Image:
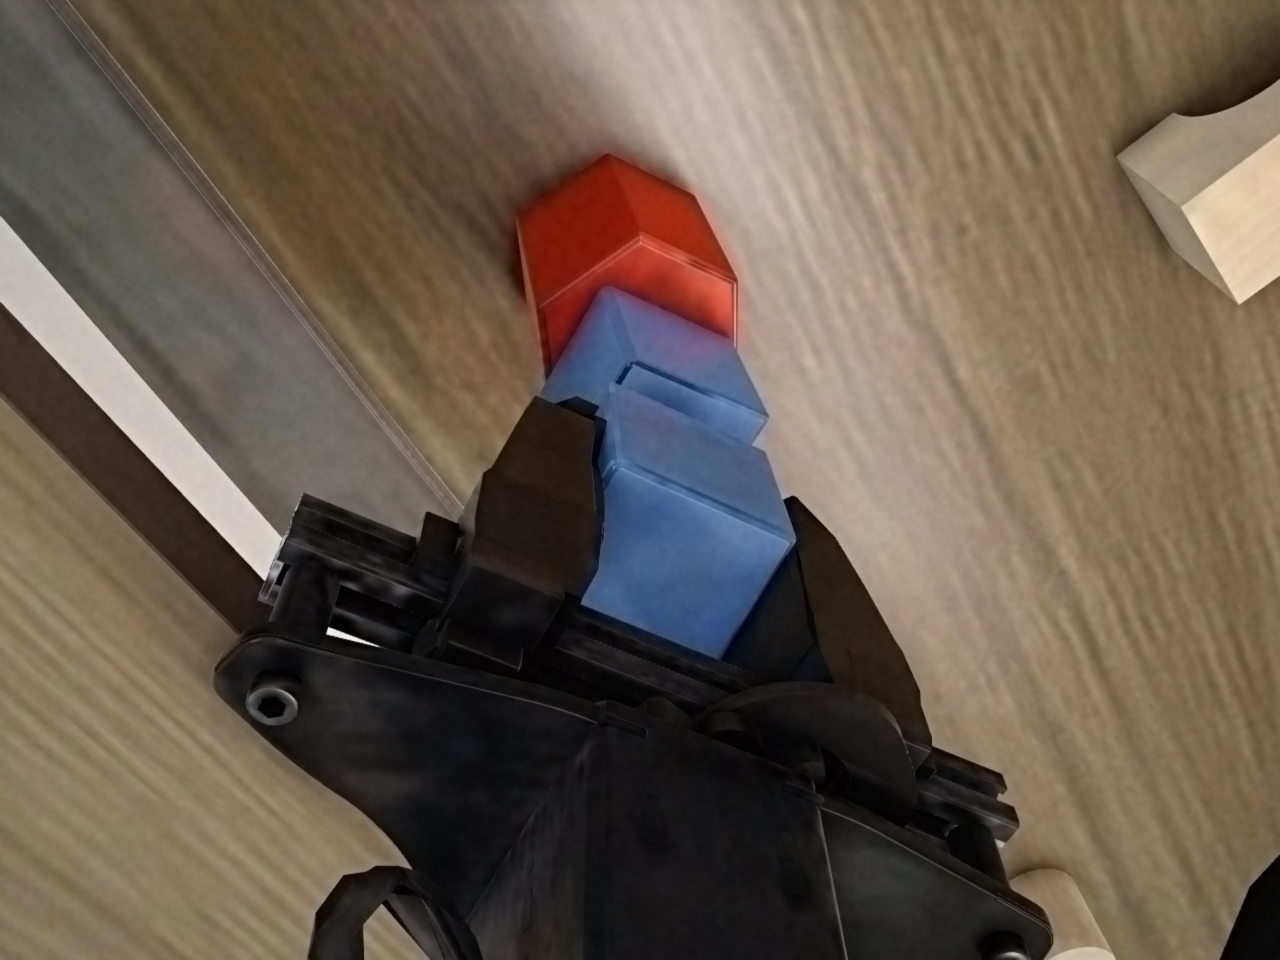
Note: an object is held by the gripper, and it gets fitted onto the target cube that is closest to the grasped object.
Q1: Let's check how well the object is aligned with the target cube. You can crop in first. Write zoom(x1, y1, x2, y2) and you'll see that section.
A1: zoom(340, 130, 890, 680)
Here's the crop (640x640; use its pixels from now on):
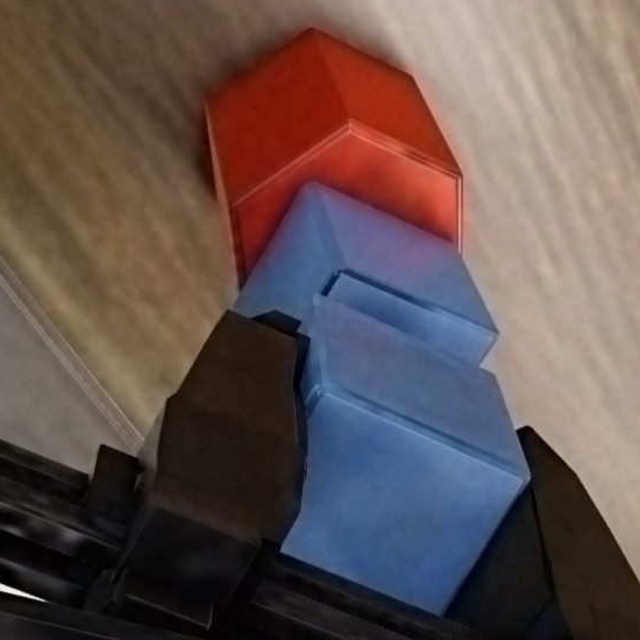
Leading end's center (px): (355, 421)
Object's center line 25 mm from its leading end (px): (368, 509)
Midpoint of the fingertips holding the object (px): (370, 446)
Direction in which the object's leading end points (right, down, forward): [-0.06, -0.43, 0.90]
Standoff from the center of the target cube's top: 12.7 mm
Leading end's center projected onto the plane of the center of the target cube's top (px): (340, 373)

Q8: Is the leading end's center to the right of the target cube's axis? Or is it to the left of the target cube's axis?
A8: Left

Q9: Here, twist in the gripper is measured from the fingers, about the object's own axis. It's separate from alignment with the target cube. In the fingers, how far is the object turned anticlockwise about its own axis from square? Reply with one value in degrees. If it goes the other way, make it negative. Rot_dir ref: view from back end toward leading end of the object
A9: 0

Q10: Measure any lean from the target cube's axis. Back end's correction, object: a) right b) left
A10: a

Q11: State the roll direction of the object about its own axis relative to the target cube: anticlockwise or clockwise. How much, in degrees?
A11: Anticlockwise, 2°

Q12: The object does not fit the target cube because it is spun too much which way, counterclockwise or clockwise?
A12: counterclockwise

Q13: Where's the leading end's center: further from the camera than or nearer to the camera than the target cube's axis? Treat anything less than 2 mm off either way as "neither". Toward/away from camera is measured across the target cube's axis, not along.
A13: Nearer

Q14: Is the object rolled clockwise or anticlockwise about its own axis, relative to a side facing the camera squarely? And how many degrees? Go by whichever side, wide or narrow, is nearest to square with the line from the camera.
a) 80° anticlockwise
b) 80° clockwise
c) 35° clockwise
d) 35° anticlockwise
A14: c

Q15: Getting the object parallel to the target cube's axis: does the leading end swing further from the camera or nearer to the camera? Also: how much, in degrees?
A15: Nearer, 9°

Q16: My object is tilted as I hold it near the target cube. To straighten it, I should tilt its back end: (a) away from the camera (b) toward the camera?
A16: a
